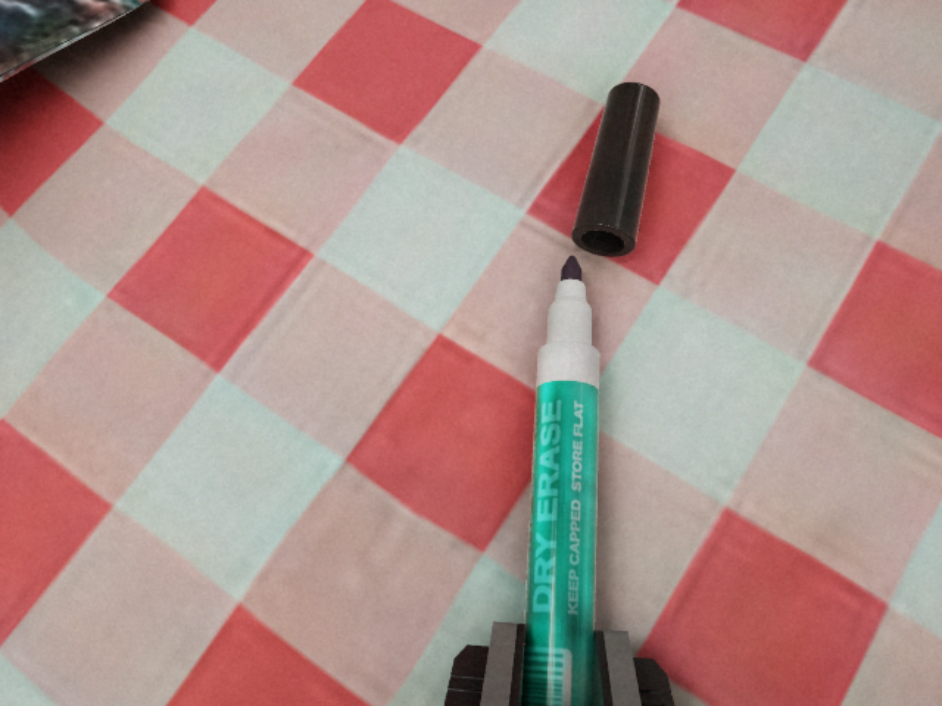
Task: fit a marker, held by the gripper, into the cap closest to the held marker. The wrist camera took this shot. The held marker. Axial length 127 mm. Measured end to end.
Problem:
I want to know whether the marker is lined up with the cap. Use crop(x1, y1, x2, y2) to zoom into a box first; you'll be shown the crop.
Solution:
crop(500, 190, 700, 390)
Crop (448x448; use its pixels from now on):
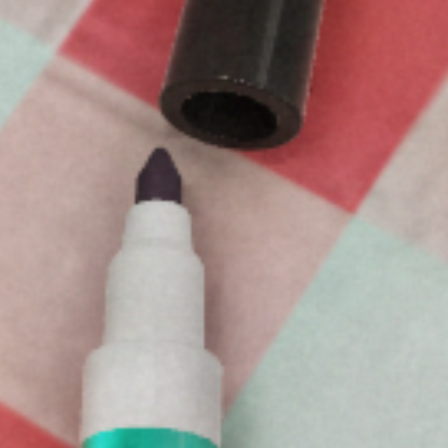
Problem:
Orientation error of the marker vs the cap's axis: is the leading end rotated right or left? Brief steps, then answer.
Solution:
Leading end at (160, 149)
30 mm back along its center line: (151, 396)
If it were straight, that would be at (103, 394)
The difference has a component of 47.8 px right
At about 9.4 px/mm, that's 47.8 / 9.4 = 5.1 mm
Its tail end leans asin(5.1 / 30) = 10° that way, so its leading end points left
So: Left
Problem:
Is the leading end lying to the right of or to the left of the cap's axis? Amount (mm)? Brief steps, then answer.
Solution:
Leading end at (160, 149), cap at (229, 116)
Gap along the axis ≈ 5.4 mm
Pushed straight in, it lands at (170, 107)
Its miss has a component of 59.6 px left
Scale that way ≈ 8.89 px/mm
Offset = 59.6 / 8.89 = 6.7 mm
So: Left, 6.7 mm
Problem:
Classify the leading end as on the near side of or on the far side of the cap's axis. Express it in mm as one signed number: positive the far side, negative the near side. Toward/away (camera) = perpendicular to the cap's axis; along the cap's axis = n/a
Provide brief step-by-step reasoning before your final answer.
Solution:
Leading end at (160, 149), cap at (229, 116)
Gap along the axis ≈ 5.4 mm
Pushed straight in, it lands at (170, 107)
Its miss has a component of 2.8 px to the far side
Scale that way ≈ 4.16 px/mm
Offset = 2.8 / 4.16 = 0.7 mm
So: 0.7
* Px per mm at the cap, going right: 8.9
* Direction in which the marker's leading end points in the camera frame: [0.08, -0.92, 0.38]
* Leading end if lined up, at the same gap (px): (219, 158)
